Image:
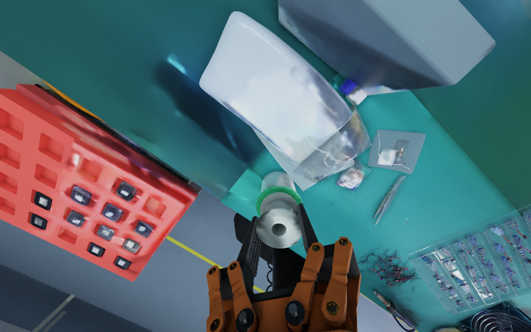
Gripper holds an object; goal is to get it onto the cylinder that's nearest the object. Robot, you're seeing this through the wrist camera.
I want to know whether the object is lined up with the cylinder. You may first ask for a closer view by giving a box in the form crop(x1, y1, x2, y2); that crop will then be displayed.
crop(210, 160, 310, 260)
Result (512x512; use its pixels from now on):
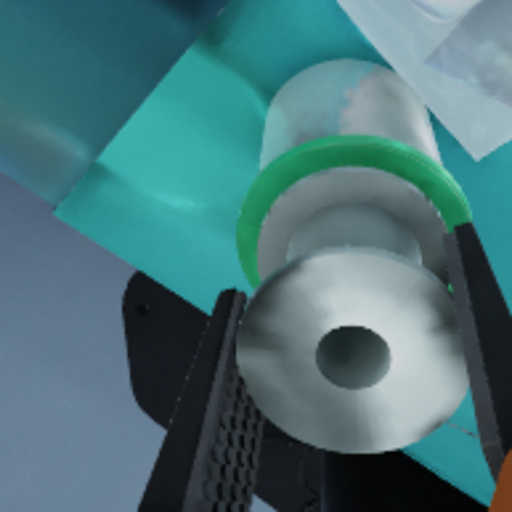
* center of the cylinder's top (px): [354, 246]
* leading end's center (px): [353, 254]
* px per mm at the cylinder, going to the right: 3.7
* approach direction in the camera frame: [0.06, -0.37, 0.93]
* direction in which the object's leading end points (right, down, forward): [0.09, -0.28, 0.96]
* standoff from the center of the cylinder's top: 10.0 mm
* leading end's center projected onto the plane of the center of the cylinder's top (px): [353, 230]
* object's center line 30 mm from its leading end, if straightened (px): [356, 339]
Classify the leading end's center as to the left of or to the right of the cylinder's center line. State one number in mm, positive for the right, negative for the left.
-0.3
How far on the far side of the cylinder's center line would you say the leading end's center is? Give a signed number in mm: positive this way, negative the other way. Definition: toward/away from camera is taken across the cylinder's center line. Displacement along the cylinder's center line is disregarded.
-5.3
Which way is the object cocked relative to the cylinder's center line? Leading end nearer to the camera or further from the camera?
further
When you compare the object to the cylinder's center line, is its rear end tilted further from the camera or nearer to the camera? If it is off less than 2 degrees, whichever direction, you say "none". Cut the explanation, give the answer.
nearer
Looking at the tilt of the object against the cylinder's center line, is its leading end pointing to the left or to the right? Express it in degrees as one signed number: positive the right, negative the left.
+1
